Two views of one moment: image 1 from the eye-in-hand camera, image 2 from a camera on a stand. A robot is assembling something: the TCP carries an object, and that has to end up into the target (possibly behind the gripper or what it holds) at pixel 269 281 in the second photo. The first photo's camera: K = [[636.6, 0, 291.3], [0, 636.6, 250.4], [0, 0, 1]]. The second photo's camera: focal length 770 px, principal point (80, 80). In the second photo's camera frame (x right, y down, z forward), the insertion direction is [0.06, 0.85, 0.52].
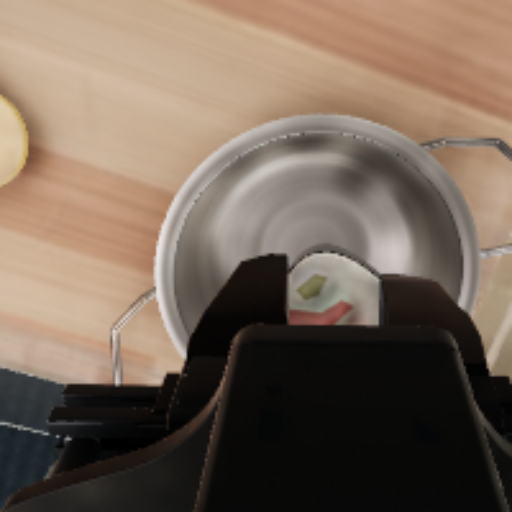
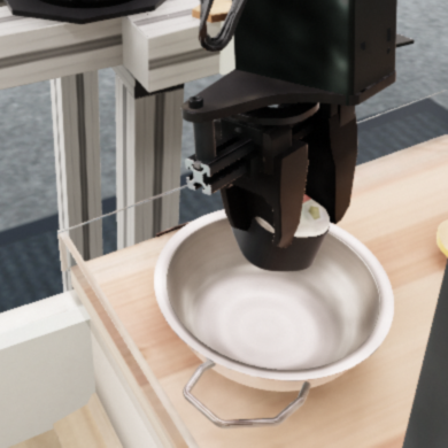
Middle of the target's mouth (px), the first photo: (319, 281)
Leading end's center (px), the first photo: (327, 311)
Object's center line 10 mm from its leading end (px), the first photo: (328, 319)
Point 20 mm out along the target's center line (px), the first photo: (325, 306)
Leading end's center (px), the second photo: (271, 240)
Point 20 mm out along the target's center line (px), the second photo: (272, 245)
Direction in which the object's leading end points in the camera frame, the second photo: [-0.12, 0.80, 0.59]
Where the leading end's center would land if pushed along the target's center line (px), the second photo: (268, 282)
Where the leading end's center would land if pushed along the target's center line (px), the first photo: (321, 281)

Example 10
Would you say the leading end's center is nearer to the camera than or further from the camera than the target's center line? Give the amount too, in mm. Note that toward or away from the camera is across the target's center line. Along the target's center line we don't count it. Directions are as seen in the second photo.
0.3 mm nearer

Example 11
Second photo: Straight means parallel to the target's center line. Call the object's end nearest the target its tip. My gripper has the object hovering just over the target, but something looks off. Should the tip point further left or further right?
Further right.

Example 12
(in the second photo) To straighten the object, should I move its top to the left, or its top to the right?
Top to the left

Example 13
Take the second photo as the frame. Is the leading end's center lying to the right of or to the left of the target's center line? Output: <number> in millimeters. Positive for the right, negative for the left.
-0.5

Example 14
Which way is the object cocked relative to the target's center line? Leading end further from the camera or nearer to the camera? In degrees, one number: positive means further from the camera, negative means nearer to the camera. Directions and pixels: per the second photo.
2.4
